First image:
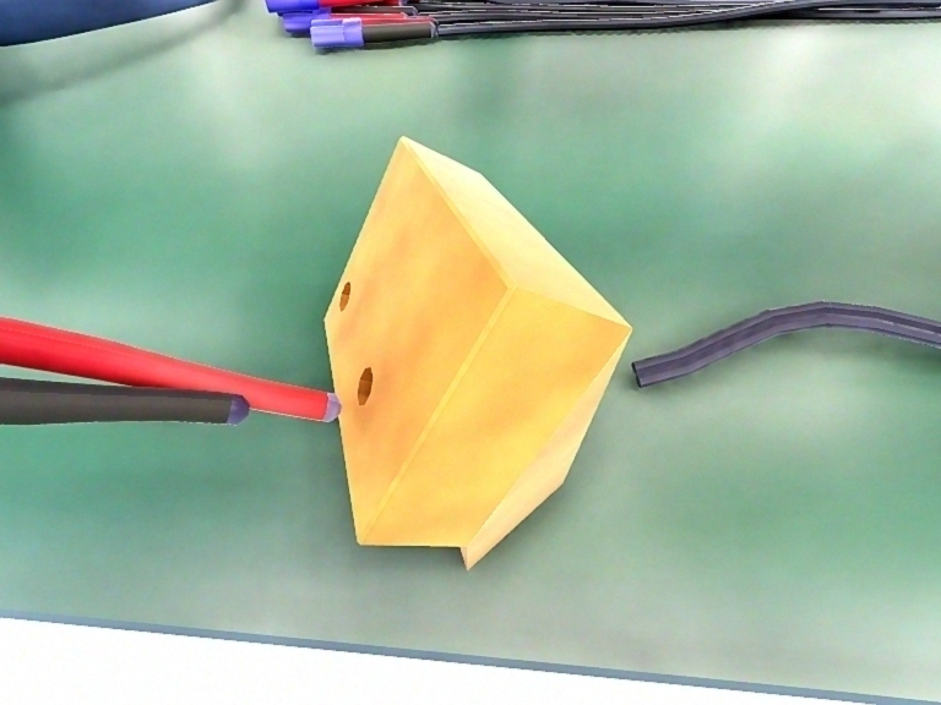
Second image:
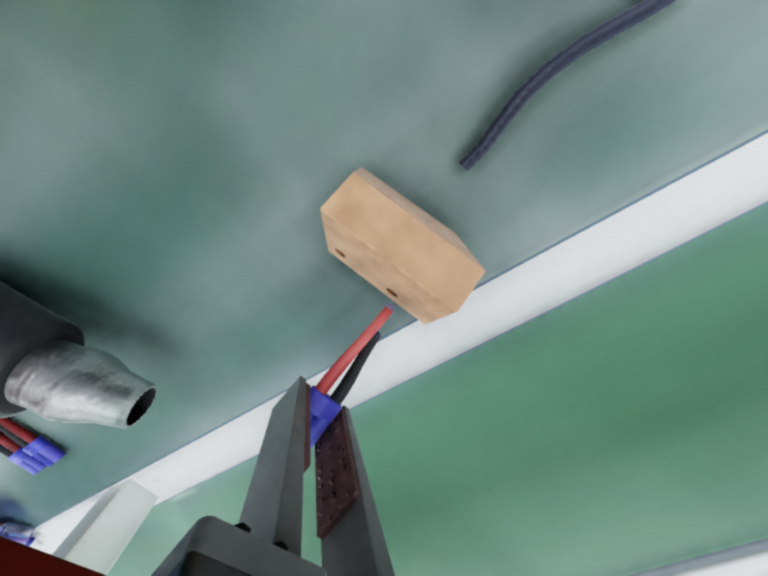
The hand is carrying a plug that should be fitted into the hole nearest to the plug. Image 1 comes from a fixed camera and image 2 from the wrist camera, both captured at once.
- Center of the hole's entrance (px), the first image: [364, 386]
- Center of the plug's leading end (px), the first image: [340, 408]
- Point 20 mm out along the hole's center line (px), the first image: [251, 364]
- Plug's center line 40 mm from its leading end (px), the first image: [58, 370]
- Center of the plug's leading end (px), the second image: [392, 304]
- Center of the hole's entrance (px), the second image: [392, 292]
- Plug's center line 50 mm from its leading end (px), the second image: [330, 387]
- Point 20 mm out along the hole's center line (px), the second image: [367, 324]
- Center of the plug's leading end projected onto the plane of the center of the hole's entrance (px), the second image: [397, 298]
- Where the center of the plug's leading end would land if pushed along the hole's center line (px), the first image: [361, 412]
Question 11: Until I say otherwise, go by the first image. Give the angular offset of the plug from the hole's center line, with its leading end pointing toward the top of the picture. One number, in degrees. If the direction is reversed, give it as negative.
+1.3
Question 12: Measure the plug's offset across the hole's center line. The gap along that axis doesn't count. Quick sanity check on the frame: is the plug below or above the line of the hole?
Below
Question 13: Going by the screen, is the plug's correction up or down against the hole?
The correction is up on the screen.
